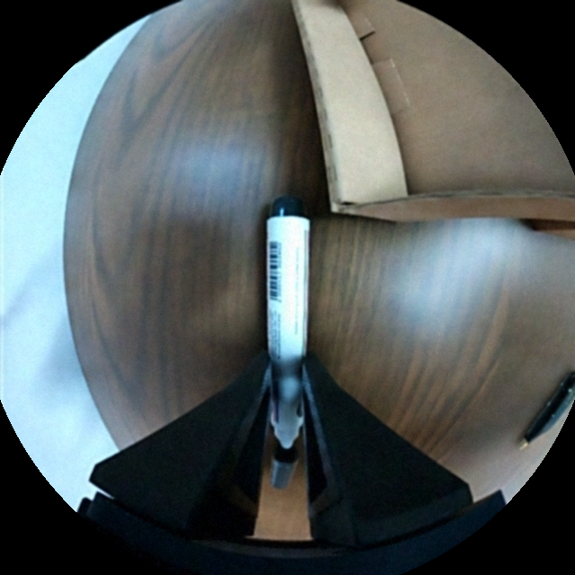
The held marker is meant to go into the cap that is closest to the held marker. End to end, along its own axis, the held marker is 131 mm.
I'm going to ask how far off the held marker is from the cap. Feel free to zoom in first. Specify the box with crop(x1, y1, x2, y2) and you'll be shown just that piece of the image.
crop(240, 400, 340, 500)
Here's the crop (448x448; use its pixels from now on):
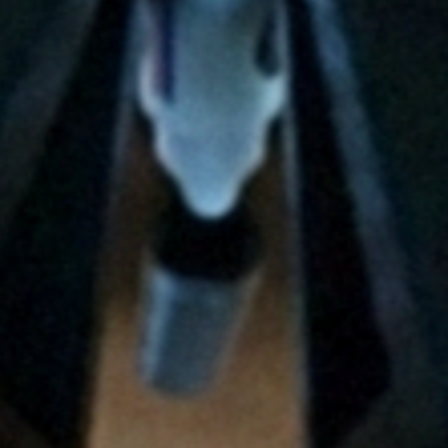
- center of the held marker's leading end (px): (210, 227)
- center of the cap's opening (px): (206, 242)
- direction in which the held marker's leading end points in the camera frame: [-0.01, 0.99, 0.16]
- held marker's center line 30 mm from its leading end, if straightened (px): (240, 81)
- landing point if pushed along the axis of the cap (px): (208, 233)
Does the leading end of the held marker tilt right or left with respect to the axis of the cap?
right
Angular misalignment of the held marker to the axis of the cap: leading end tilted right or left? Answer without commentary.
right
